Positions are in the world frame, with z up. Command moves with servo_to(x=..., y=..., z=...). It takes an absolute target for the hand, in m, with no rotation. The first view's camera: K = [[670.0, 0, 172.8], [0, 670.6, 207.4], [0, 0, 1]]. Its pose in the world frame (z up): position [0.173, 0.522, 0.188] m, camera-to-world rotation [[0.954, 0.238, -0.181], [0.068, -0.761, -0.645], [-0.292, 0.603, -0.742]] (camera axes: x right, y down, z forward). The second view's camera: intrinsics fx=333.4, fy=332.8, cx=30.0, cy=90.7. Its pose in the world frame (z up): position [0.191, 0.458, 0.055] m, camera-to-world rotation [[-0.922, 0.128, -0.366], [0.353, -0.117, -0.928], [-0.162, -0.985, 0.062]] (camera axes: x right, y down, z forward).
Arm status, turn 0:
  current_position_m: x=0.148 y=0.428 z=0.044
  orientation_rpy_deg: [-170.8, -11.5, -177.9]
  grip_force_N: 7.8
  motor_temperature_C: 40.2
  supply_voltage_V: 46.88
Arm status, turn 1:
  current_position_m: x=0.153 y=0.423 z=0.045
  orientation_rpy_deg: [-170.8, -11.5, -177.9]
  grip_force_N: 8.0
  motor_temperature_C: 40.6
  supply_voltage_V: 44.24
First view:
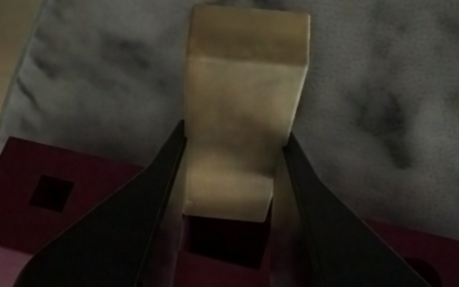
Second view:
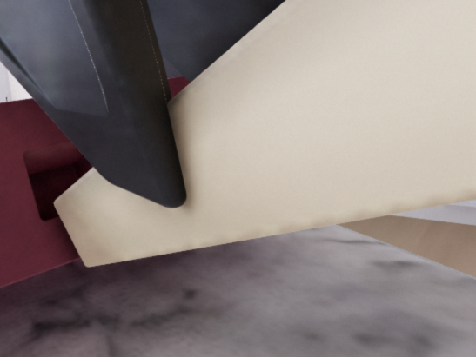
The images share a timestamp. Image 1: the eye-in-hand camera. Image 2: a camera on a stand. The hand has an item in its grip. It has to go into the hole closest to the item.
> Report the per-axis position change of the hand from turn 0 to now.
x=0.005 y=-0.005 z=0.001
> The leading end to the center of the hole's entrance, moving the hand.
servo_to(x=0.155, y=0.415, z=0.052)
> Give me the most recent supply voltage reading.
44.24 V
